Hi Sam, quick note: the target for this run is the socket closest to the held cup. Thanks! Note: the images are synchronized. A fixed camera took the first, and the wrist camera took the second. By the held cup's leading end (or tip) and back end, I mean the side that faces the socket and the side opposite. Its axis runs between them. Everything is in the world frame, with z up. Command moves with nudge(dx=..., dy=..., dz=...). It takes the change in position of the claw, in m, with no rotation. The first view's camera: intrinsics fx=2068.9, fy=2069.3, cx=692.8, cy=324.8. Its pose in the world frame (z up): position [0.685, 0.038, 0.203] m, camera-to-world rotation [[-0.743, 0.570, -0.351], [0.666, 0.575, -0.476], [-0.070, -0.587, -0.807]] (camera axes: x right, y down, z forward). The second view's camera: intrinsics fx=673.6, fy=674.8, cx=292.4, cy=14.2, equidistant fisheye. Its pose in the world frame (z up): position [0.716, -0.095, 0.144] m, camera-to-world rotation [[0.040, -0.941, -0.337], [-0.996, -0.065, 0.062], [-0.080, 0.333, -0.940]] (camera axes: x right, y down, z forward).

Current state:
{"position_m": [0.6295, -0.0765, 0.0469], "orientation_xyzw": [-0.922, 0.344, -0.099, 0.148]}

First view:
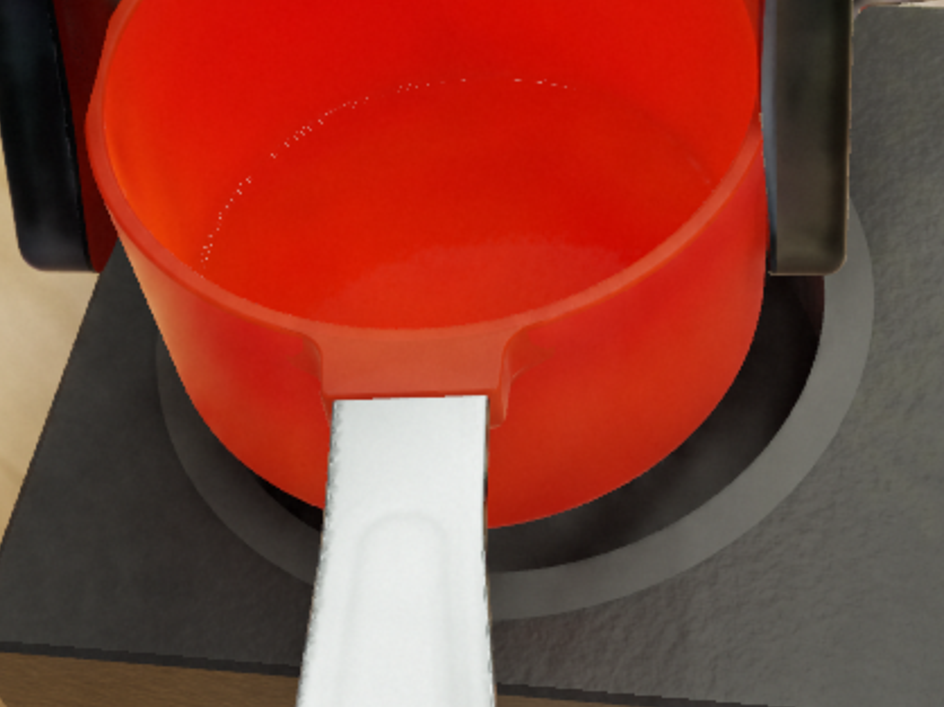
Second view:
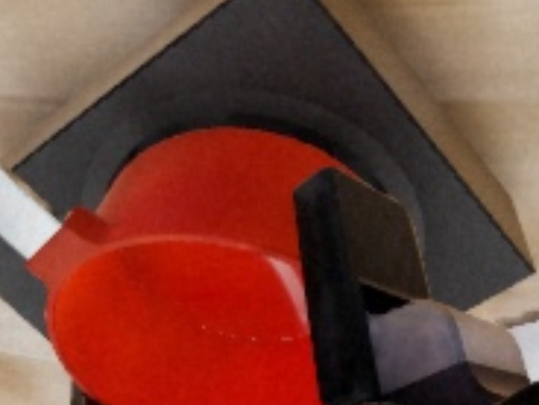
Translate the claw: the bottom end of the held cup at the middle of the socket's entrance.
nudge(dx=-0.0043, dy=0.0007, dz=-0.0053)
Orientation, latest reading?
[-0.922, 0.344, -0.099, 0.148]
